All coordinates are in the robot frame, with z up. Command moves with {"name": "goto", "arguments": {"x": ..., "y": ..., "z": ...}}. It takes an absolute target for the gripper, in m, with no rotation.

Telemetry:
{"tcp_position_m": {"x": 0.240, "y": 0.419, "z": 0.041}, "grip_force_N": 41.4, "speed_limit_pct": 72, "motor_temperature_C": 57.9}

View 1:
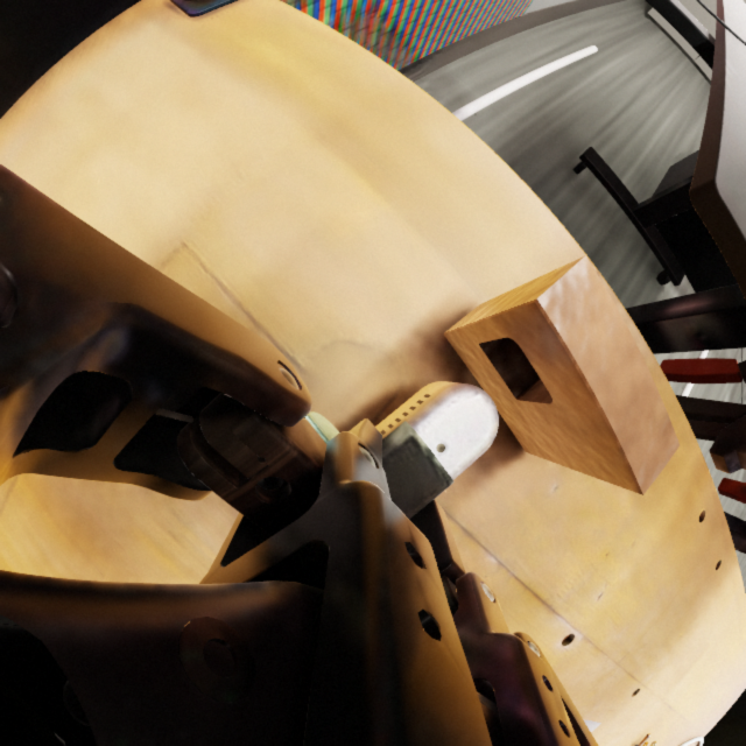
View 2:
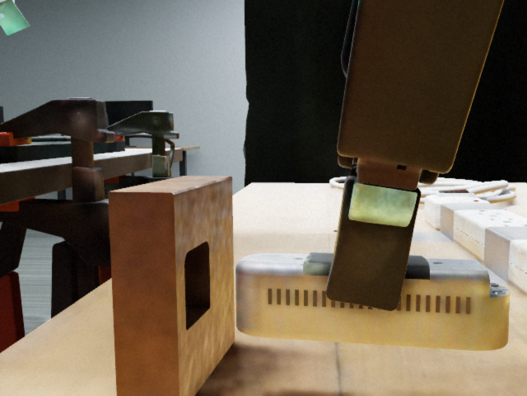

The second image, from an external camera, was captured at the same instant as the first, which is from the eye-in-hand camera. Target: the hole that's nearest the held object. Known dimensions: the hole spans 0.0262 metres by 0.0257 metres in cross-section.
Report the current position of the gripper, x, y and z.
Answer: {"x": 0.240, "y": 0.419, "z": 0.041}
